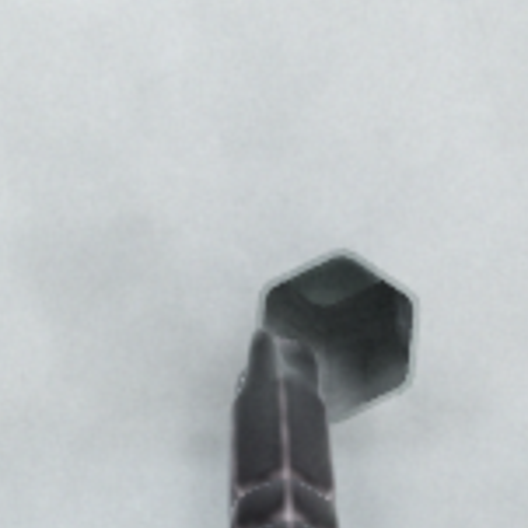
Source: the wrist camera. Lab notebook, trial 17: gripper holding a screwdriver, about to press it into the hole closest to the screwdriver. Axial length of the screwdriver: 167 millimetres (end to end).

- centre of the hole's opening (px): (336, 337)
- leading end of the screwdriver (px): (273, 342)
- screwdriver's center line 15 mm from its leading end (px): (278, 440)
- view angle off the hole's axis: 16.8°
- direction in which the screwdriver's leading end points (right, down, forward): [-0.03, -0.52, 0.86]
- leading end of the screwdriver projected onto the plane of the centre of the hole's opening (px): (272, 245)

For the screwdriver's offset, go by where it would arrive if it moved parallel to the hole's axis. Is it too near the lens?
Yes

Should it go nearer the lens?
No

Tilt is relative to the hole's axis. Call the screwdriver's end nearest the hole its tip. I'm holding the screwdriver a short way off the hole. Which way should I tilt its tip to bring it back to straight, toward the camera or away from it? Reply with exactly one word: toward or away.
away

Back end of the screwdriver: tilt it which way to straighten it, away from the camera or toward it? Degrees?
Toward the camera, 4.0°
